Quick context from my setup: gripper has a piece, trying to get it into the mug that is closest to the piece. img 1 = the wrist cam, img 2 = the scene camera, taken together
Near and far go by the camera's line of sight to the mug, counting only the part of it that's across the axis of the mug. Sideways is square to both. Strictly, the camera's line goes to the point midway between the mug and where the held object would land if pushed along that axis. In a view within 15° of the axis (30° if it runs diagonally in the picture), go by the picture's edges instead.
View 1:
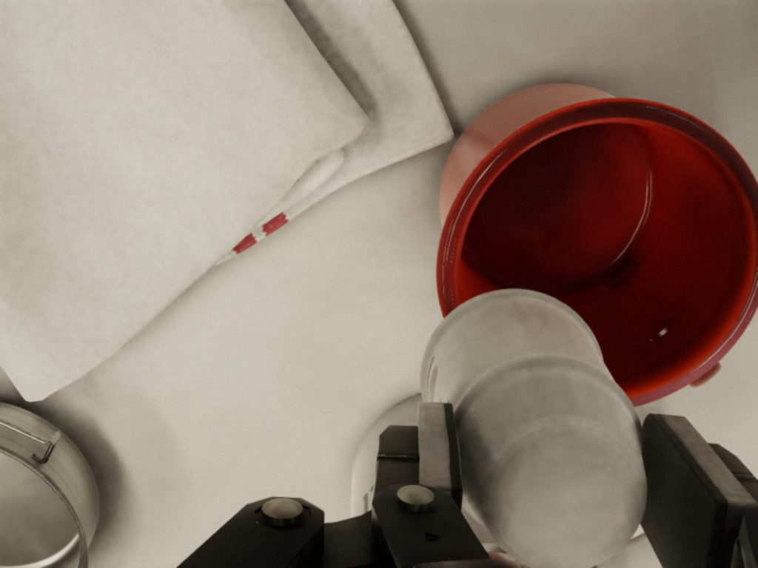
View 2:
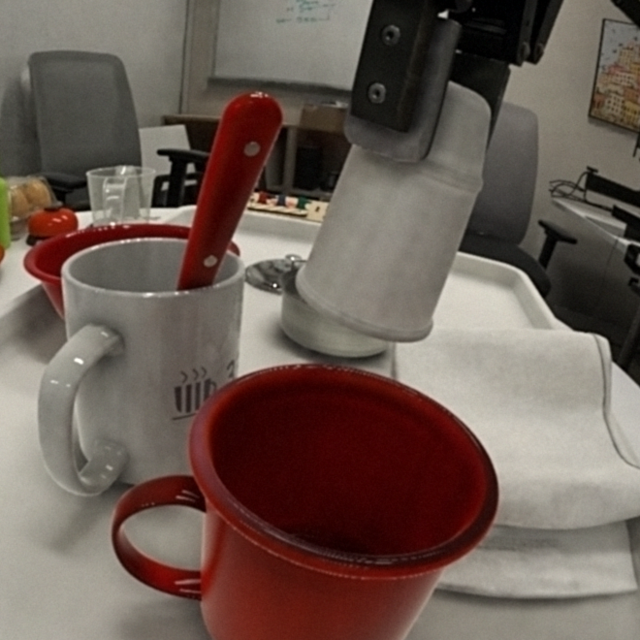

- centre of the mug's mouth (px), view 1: (602,268)
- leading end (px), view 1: (511,377)
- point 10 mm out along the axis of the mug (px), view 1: (611,281)
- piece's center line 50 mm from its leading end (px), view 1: (545,454)
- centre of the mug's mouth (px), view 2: (351,441)
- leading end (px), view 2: (364,302)
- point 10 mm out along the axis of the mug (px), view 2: (359,413)
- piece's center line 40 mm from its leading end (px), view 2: (409,184)
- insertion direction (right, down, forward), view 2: [-0.08, 0.81, 0.57]
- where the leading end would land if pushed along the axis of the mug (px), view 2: (348,381)
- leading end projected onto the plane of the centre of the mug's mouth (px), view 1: (495,330)
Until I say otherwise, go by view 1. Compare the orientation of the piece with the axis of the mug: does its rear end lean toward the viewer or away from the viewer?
toward
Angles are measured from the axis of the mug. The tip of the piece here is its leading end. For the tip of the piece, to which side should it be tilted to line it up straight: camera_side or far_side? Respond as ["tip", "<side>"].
["tip", "camera_side"]
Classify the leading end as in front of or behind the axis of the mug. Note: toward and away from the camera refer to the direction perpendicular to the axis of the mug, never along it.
behind
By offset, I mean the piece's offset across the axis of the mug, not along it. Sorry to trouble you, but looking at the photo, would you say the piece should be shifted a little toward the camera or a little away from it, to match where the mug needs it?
toward
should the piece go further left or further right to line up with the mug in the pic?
further right
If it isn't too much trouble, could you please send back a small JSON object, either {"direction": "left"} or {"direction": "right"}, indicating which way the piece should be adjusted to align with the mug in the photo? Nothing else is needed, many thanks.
{"direction": "right"}
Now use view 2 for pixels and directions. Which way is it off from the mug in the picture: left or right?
Left
